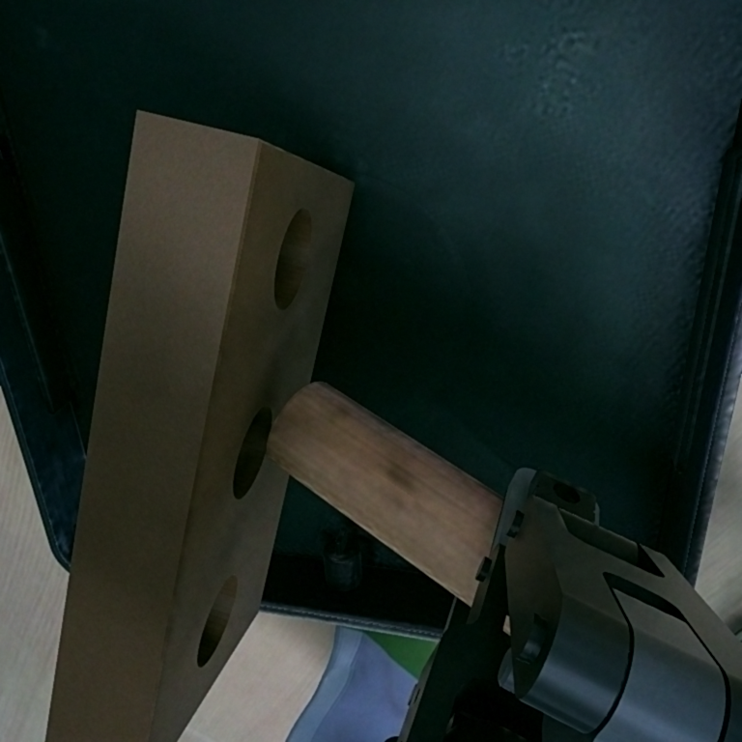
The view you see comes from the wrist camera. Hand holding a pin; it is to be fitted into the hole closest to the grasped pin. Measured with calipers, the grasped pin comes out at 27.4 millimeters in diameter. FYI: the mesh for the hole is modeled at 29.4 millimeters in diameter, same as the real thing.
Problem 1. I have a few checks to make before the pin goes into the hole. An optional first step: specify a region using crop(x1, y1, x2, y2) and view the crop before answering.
crop(210, 210, 600, 600)
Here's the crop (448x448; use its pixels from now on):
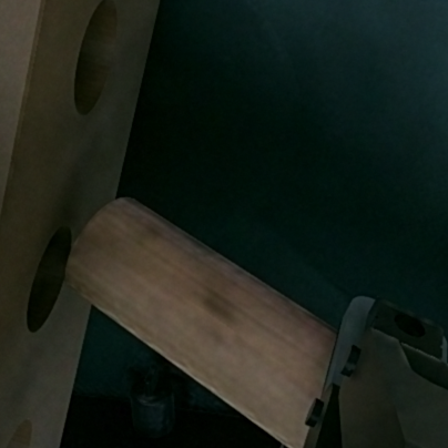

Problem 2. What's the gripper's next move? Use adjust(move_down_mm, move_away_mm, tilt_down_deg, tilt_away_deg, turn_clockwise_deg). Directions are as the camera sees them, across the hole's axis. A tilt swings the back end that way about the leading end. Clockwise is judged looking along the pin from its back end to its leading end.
adjust(12.6, 7.6, -17, 13, 0)
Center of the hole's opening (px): (50, 278)
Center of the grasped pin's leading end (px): (100, 241)
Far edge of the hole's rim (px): (63, 280)
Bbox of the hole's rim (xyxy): [26, 224, 71, 332]
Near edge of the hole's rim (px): (34, 275)
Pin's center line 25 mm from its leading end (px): (178, 295)
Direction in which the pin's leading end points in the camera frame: [-0.79, -0.49, 0.36]
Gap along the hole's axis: 0.0116 m
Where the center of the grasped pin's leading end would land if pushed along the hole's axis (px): (57, 229)
